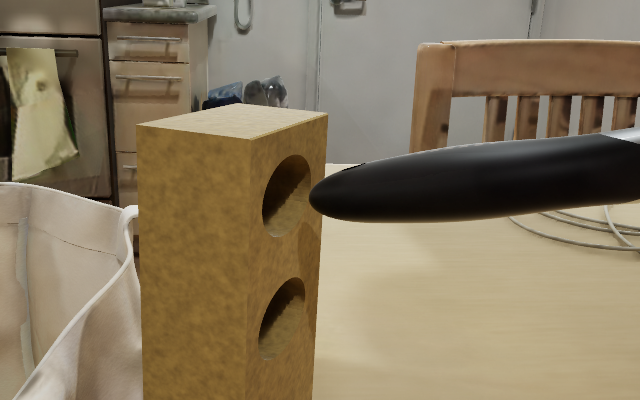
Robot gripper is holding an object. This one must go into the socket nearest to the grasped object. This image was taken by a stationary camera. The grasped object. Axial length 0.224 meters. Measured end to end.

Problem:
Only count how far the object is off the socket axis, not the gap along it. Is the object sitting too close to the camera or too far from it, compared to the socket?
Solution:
Too far

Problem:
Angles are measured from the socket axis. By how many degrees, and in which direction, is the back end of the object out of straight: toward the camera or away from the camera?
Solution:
4°, toward the camera

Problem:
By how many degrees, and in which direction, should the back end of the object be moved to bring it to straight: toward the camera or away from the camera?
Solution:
4°, away from the camera

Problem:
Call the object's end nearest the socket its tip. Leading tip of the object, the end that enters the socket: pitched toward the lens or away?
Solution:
Away

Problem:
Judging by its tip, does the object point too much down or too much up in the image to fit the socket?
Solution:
down

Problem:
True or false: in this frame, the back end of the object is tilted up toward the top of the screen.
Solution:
True
